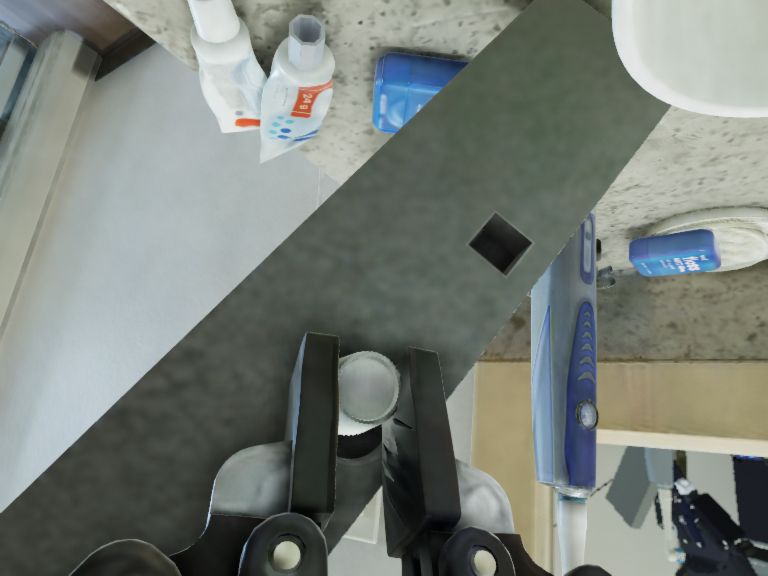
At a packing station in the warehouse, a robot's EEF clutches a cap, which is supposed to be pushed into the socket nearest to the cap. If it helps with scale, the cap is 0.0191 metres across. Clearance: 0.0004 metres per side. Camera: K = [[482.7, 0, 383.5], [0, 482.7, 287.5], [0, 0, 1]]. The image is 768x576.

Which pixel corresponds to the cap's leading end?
x=348, y=395
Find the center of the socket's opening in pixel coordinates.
x=356, y=418
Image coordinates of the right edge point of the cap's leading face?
x=386, y=396
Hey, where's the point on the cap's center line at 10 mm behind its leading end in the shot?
x=357, y=392
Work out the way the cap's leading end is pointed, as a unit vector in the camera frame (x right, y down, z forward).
[-0.28, 0.27, 0.92]
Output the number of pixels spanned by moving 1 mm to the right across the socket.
4.0
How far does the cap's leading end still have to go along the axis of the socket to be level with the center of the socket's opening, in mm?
Hard to tell from nearly end-on: about 0 to 10 mm. A look from the side would settle it.
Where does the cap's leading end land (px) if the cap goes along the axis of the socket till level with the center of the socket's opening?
x=348, y=395
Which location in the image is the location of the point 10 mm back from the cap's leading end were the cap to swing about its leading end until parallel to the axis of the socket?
x=352, y=392
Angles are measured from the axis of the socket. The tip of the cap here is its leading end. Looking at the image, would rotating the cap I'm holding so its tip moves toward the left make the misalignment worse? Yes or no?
Yes
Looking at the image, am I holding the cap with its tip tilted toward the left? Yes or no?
Yes
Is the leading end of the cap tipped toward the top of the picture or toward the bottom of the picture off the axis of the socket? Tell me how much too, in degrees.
up, 0.3°
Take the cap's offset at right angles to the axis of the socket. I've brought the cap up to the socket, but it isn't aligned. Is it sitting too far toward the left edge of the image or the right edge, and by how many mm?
The left edge, 2.0 mm
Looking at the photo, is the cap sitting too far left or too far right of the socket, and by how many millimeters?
Too far left, 2.0 mm
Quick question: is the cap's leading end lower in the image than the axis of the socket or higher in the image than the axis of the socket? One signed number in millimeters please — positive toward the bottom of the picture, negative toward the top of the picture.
-5.5
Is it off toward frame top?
Yes
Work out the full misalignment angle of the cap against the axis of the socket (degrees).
7.2°
